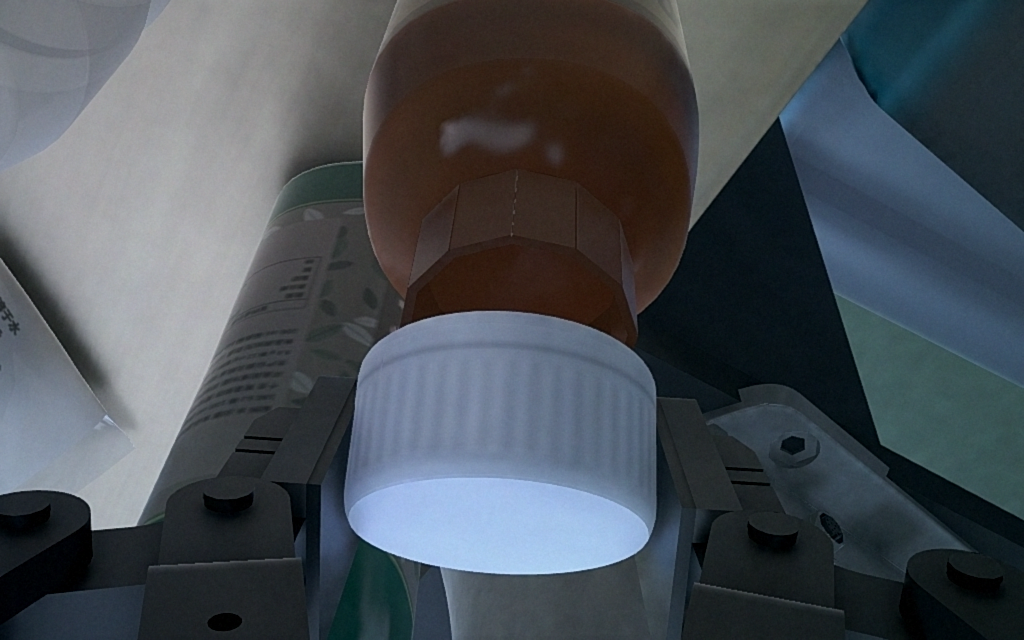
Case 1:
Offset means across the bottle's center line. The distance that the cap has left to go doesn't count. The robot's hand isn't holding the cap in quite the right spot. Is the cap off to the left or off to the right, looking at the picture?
It's off to the left.
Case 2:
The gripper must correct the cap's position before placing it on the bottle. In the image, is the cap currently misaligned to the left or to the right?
To the left
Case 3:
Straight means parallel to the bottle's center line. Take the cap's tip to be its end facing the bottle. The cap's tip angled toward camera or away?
toward
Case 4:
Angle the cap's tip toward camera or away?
away
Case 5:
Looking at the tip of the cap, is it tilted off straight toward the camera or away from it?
Toward
